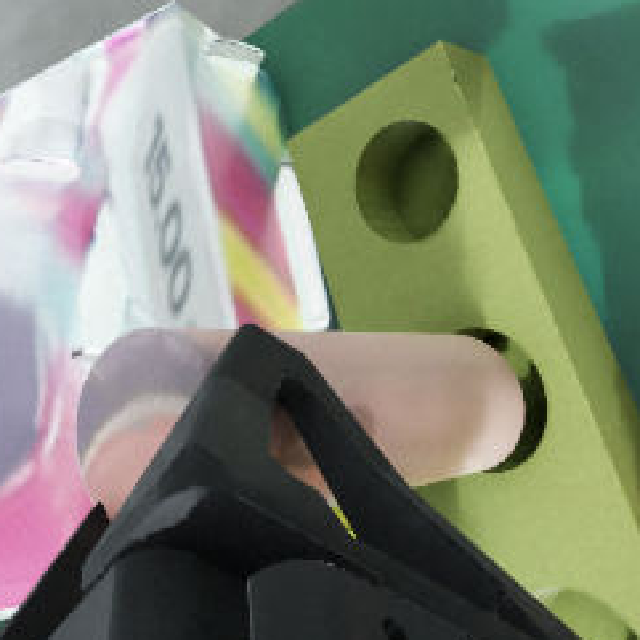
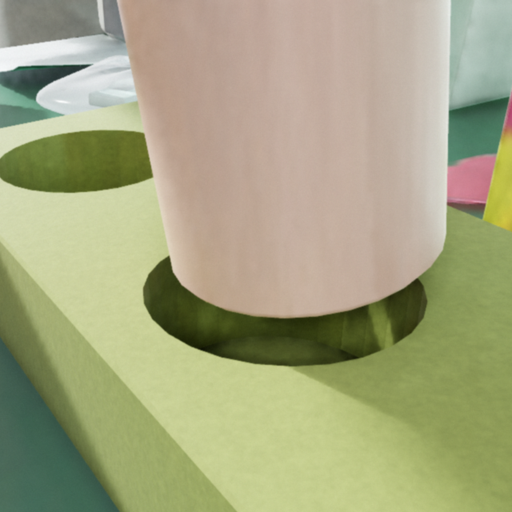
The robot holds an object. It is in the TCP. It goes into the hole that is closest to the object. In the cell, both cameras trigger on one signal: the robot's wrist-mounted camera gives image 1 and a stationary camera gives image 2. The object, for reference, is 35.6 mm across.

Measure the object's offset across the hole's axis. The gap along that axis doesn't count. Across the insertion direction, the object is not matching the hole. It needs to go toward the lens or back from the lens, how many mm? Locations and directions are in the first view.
Toward the lens, 3.2 mm.

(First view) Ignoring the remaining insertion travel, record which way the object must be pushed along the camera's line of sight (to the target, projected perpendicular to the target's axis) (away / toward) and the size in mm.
Toward, 3.2 mm

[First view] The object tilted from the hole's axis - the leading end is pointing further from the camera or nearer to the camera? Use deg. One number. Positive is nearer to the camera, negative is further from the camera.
-9

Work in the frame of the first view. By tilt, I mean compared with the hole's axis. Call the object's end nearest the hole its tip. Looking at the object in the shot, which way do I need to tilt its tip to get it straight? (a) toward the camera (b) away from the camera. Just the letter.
a

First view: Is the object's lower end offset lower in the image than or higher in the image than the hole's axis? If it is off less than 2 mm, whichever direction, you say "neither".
neither
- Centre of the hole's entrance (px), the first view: (481, 398)
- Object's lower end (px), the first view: (460, 401)
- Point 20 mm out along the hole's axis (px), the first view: (439, 402)
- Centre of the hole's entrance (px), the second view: (280, 287)
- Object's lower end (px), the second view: (302, 247)
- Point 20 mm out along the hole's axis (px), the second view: (286, 146)
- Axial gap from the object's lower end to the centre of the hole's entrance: 5.3 mm
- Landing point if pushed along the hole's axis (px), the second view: (300, 282)
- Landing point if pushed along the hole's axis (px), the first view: (471, 400)

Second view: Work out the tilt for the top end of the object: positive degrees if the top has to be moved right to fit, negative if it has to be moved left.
+8°
